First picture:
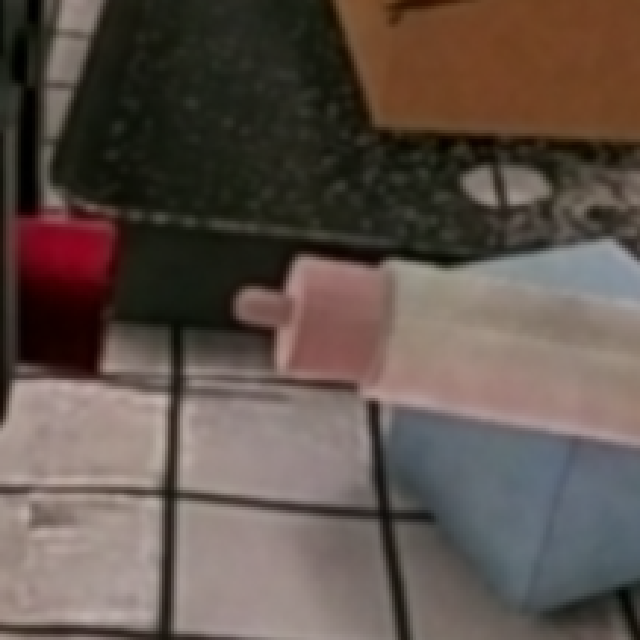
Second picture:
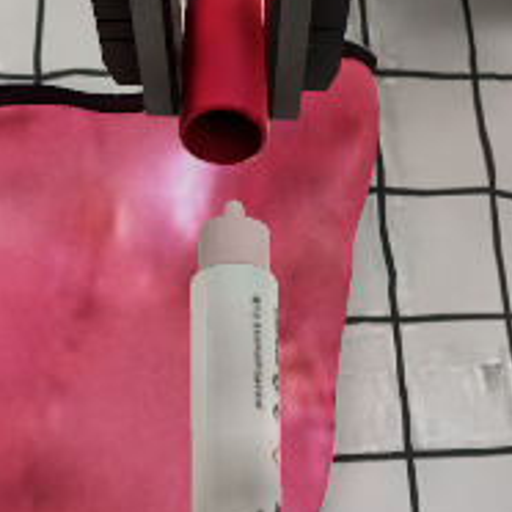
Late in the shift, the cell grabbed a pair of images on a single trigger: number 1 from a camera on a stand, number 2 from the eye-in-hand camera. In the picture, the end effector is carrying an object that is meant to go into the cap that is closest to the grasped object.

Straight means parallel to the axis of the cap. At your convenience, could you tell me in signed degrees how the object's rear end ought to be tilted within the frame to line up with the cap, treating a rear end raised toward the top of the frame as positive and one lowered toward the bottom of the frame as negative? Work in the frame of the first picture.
+4.7°
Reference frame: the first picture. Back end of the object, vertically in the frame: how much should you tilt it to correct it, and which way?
4.7°, up
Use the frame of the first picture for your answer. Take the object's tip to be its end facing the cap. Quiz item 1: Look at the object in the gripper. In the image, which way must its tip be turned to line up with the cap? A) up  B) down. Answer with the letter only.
B
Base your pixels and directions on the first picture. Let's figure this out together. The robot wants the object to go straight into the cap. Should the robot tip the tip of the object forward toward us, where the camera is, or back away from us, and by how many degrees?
Back away from us, 4.1 degrees.
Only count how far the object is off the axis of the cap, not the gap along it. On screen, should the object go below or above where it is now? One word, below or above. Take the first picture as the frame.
below
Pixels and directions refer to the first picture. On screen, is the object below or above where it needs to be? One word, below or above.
above
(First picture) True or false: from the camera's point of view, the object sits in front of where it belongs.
False
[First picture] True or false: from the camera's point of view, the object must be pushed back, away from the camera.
False
